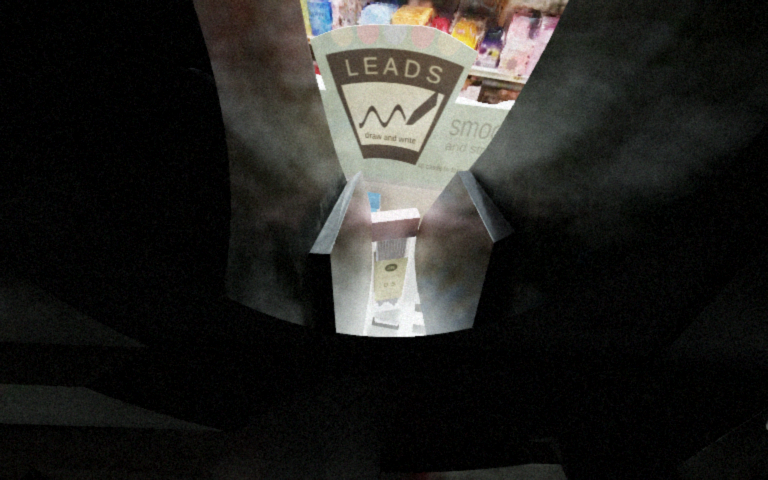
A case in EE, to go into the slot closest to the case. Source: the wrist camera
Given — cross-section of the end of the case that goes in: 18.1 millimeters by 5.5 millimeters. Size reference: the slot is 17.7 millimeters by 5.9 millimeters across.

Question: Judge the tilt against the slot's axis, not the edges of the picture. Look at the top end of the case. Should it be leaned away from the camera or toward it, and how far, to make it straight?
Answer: Toward the camera, 3.3 degrees

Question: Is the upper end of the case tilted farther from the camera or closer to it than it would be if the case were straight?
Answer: farther

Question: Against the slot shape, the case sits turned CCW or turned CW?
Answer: CCW

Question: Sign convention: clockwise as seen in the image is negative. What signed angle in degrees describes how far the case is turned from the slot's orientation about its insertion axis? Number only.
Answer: 20.2

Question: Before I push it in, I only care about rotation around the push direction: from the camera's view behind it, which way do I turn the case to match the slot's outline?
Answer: Clockwise

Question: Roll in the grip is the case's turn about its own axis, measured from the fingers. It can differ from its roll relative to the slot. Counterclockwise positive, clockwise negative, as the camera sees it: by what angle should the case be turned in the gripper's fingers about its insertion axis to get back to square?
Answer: -12.0°

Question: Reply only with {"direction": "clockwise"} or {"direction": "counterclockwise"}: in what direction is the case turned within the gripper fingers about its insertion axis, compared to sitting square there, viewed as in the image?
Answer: {"direction": "counterclockwise"}

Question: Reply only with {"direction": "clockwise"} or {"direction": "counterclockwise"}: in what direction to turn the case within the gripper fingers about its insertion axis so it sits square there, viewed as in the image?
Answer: {"direction": "clockwise"}
